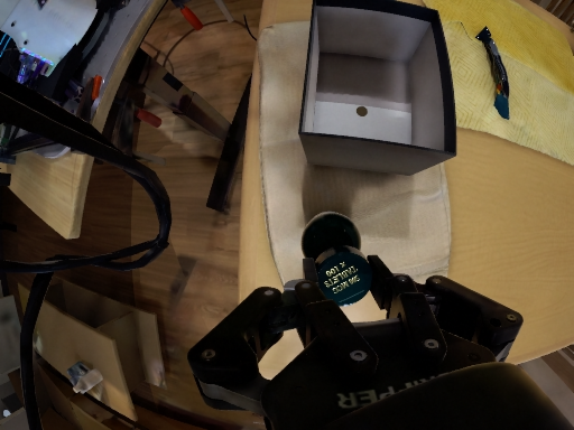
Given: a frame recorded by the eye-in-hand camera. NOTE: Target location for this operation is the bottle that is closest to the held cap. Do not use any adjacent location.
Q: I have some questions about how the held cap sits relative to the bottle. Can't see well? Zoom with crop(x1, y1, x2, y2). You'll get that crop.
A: crop(260, 210, 400, 350)
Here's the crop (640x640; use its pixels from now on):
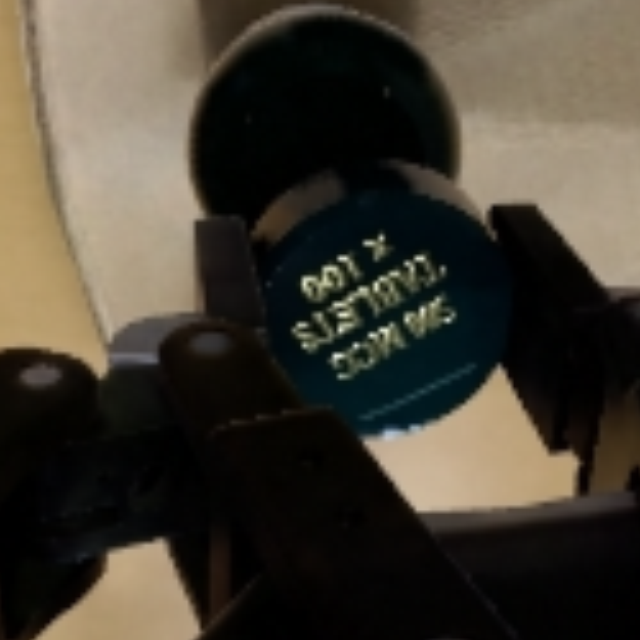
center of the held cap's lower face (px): (368, 281)
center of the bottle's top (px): (330, 171)
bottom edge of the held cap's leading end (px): (358, 394)
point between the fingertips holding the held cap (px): (363, 268)
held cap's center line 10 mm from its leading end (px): (378, 312)
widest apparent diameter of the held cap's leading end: 264 px
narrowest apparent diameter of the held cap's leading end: 230 px
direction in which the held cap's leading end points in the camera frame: [0.05, -0.22, 0.97]
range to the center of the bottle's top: 17.9 cm
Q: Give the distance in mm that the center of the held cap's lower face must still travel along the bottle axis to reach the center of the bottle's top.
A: Unclear when looking along the axis: roughly 0 to 17 mm. A side view would settle it.
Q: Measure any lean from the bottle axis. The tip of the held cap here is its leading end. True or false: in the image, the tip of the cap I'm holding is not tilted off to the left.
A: False
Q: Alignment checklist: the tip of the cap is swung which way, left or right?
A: left
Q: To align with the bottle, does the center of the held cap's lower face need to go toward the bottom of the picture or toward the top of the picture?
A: up
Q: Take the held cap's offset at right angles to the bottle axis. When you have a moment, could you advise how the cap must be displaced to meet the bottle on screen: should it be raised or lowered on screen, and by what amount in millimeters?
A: Raised, 15.4 mm
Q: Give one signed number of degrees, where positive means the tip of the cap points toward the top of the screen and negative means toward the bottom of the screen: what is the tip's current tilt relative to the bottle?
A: 12
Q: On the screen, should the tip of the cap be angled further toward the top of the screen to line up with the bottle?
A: No
